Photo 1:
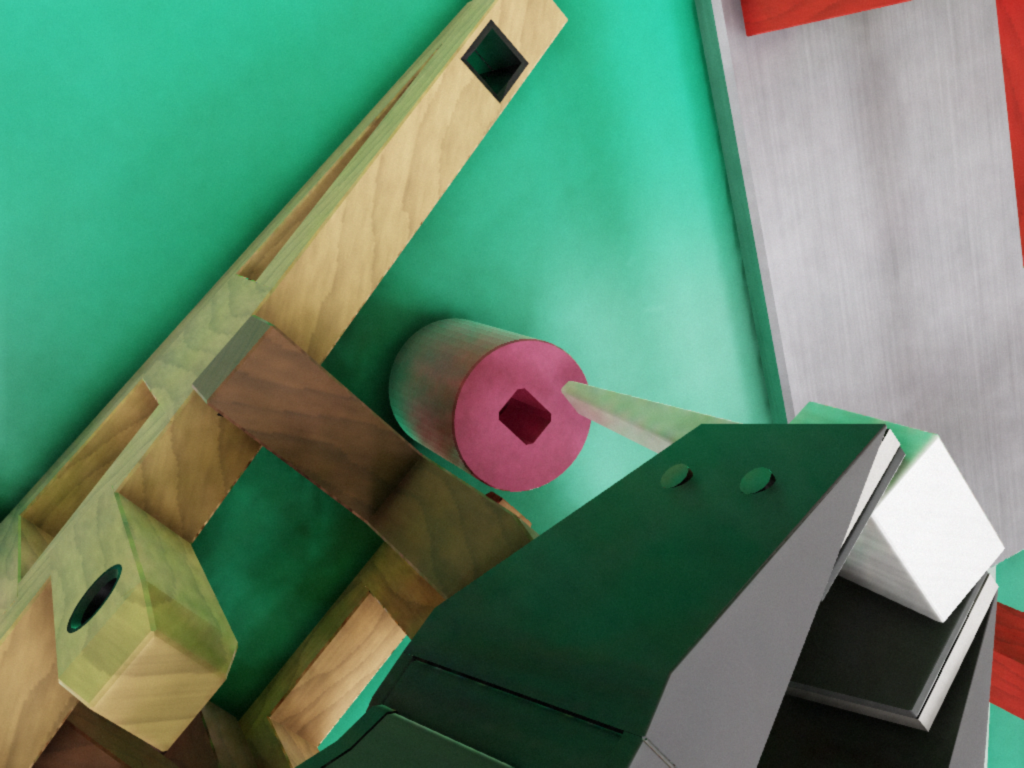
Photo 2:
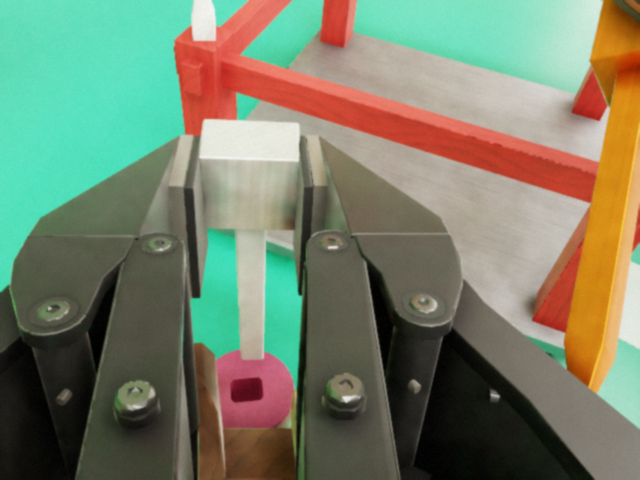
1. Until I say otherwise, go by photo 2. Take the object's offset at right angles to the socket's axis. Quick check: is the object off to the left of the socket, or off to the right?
It's off to the right.
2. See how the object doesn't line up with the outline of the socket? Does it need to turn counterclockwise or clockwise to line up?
counterclockwise
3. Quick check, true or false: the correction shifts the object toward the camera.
True
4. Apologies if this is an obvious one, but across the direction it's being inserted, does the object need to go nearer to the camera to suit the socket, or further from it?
nearer
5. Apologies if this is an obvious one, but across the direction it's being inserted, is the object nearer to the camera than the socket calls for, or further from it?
further
